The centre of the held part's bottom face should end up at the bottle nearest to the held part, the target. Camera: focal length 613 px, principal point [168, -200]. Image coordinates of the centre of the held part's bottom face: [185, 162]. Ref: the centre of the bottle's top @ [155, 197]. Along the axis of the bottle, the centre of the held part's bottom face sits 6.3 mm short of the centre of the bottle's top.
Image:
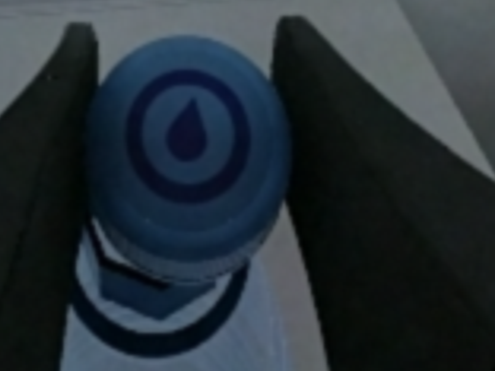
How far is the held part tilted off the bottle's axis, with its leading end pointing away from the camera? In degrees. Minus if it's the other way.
13
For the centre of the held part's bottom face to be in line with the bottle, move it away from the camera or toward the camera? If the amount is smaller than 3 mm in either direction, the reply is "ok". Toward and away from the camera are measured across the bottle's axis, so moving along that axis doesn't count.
ok
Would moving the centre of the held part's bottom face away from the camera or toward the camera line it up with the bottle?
Toward
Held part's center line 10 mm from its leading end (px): [187, 139]
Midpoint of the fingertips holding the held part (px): [182, 79]
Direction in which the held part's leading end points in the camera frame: [-0.01, 0.73, 0.68]
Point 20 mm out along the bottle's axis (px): [158, 121]
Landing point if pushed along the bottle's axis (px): [183, 184]
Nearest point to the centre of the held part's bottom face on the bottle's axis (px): [156, 175]
